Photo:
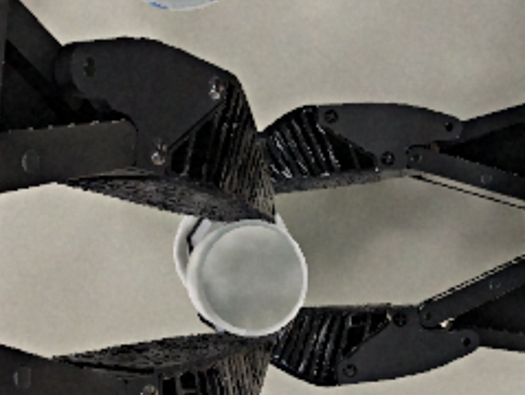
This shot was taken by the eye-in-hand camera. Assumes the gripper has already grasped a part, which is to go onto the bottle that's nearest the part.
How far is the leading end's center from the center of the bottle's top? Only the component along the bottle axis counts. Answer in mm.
Unclear from nearly end-on: probably 3 to 26 mm. A look from the side would help.
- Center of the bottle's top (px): (223, 244)
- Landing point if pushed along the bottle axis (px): (238, 277)
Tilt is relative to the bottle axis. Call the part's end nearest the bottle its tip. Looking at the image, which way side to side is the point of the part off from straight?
Left
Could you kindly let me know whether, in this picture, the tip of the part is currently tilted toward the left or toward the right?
The tip is tilted toward the left.
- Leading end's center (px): (236, 277)
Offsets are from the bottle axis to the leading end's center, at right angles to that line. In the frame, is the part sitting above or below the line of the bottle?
Below
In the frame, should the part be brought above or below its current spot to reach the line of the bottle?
Above
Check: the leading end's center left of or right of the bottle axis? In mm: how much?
4.4 mm right
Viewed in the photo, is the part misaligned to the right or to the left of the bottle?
Right
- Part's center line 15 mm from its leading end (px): (245, 277)
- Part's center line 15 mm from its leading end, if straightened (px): (233, 276)
